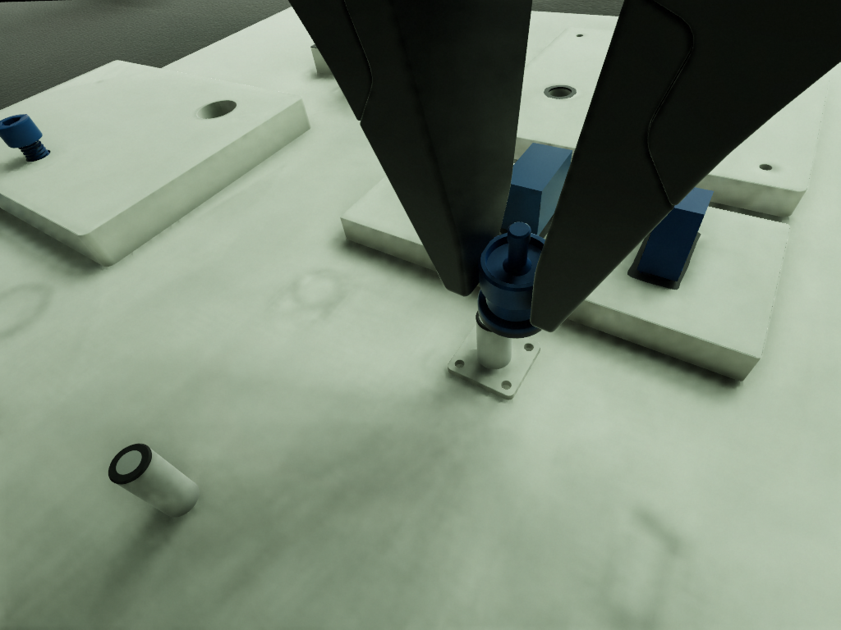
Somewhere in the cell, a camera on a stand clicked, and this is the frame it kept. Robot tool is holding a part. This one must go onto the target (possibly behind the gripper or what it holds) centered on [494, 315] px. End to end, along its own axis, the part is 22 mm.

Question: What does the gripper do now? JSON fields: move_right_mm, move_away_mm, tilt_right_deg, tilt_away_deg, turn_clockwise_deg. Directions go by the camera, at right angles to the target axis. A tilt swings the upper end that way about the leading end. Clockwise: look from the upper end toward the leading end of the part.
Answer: {"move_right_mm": -4.0, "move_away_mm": 5.2, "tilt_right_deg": 1, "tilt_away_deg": 8, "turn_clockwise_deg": 0}
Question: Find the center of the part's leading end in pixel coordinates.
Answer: [514, 308]
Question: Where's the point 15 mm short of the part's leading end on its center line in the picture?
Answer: [517, 258]
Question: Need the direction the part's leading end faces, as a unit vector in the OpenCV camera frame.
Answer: [0.14, 0.55, 0.83]
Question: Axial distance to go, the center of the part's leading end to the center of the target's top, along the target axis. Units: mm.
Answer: 8.6 mm
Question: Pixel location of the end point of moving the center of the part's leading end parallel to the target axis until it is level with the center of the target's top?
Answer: [512, 335]
